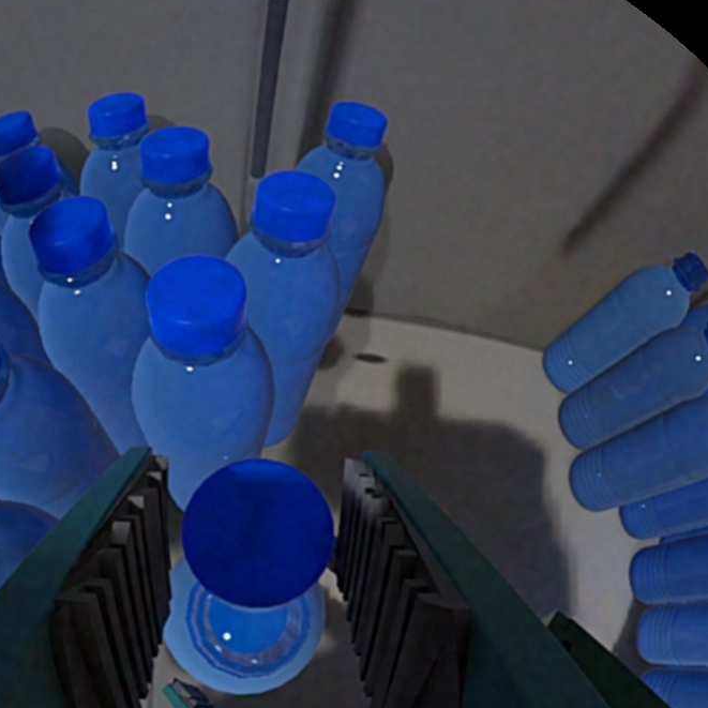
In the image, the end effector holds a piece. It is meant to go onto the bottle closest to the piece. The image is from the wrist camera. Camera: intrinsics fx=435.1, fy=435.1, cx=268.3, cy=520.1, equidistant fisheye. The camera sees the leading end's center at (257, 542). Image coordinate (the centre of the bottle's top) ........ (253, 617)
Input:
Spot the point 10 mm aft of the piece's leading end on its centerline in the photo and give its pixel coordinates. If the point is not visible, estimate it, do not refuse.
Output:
(258, 533)

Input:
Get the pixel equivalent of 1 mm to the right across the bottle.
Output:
4.8

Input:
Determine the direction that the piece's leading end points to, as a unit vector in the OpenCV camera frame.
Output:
[-0.03, 0.23, 0.97]

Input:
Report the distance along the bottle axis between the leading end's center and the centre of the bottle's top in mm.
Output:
Hard to tell when looking along the axis: probably 0 to 10 mm. A look from the side would settle it.

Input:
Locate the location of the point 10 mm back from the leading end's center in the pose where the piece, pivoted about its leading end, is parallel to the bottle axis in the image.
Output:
(261, 535)

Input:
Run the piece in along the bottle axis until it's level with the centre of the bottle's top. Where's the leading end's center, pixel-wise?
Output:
(256, 544)

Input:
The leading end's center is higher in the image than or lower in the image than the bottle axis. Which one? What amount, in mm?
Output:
15.5 mm higher

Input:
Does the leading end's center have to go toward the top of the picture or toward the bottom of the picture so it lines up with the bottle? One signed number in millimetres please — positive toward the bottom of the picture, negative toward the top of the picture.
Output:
15.5

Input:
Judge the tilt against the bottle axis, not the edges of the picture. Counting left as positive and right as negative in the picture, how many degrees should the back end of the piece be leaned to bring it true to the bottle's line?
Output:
-4°

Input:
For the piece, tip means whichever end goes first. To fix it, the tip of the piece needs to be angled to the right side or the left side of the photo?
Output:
It needs to be angled to the left side.

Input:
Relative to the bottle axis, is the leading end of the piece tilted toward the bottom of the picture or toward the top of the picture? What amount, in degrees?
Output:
3 degrees down
